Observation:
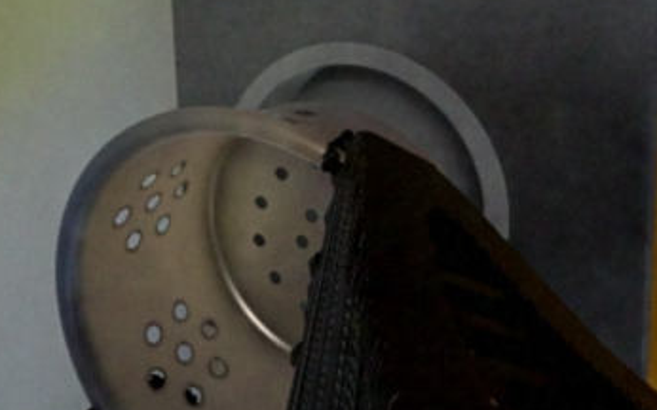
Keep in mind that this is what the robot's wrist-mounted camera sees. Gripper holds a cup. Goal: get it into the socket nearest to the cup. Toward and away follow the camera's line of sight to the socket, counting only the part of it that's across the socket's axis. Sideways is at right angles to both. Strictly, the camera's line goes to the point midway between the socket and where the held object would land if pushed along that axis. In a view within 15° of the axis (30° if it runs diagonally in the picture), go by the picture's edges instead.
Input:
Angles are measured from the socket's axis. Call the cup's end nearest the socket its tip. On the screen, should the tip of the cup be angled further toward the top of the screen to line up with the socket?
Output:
No
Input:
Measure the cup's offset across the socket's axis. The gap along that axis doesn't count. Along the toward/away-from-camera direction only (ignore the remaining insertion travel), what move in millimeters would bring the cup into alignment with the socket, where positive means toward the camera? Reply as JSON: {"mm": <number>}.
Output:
{"mm": -7}
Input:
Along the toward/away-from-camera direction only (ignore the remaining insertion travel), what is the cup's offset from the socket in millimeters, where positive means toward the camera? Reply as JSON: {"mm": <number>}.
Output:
{"mm": 7}
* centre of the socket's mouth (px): (349, 196)
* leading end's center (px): (331, 241)
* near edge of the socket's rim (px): (443, 112)
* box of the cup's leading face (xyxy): [210, 100, 479, 377]
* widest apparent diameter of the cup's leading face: 301 px
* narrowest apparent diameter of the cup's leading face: 242 px
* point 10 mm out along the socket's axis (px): (331, 210)
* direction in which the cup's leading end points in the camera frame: [0.41, -0.17, 0.90]
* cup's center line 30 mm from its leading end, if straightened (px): (249, 317)
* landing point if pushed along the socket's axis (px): (382, 195)
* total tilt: 3°
